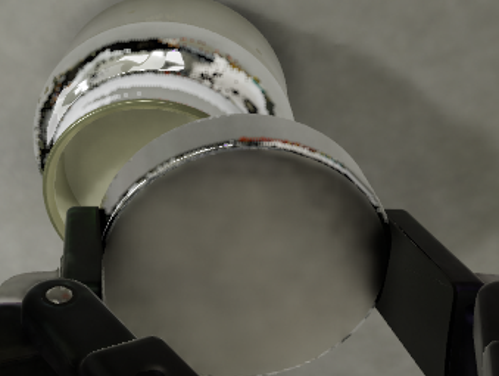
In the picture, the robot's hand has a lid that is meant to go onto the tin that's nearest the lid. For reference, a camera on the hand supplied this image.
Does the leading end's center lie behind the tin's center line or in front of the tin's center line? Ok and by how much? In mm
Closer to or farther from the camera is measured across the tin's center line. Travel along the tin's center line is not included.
in front, 9.9 mm
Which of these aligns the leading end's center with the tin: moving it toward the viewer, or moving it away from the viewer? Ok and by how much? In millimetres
away, 9.9 mm
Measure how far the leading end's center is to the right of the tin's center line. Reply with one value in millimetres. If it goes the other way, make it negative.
21.0
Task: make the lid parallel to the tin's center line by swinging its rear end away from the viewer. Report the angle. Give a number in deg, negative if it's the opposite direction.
1
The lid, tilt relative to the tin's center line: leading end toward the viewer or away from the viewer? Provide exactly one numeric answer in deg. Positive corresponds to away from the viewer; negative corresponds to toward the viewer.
1
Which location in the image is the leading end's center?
(233, 236)
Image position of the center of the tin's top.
(151, 201)
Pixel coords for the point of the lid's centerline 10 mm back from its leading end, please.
(241, 264)
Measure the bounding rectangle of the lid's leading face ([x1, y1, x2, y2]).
[95, 112, 374, 341]
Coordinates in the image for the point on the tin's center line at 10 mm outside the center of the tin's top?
(147, 223)
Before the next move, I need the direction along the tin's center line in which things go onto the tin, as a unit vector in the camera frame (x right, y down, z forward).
[0.17, -0.43, 0.89]
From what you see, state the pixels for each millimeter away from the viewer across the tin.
3.1
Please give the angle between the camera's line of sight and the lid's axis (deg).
38°
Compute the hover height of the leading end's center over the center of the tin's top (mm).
24.0 mm
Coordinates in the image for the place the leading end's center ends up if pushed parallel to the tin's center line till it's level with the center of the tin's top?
(233, 178)
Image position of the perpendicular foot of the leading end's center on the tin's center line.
(140, 258)
